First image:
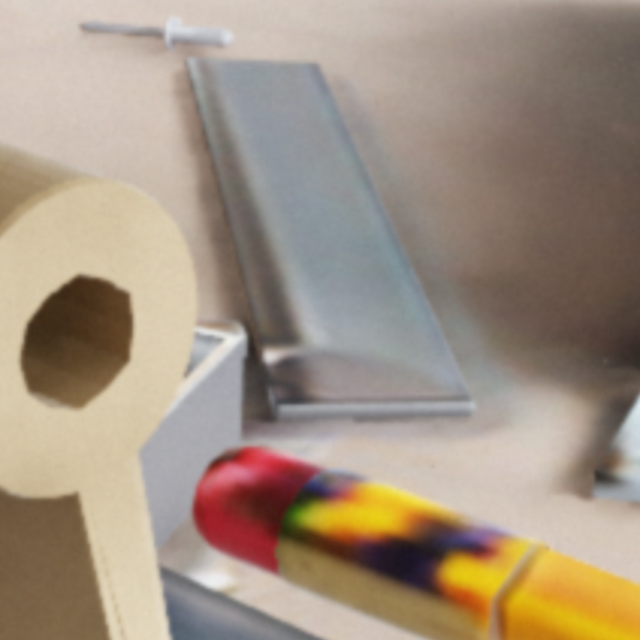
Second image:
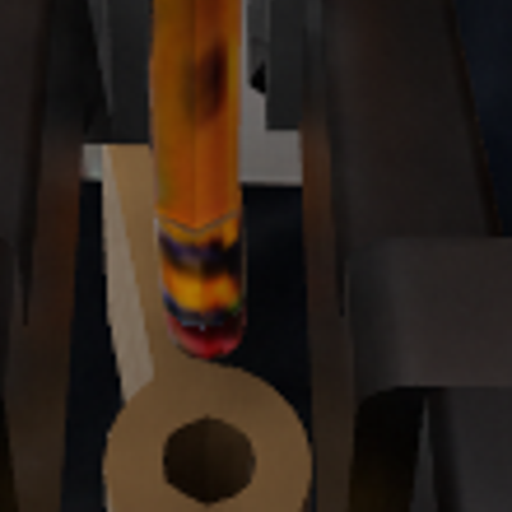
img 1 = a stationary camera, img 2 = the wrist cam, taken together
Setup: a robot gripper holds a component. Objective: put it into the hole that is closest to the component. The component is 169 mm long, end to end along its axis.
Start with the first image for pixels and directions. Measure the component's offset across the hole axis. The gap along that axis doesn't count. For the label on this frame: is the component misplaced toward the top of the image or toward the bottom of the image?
Bottom
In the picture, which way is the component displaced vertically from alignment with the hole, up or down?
Down
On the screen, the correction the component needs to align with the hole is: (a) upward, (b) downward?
(a) upward
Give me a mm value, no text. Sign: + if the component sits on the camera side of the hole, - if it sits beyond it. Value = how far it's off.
-3.6
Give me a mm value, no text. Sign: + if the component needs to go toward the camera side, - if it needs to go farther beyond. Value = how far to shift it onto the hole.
3.6
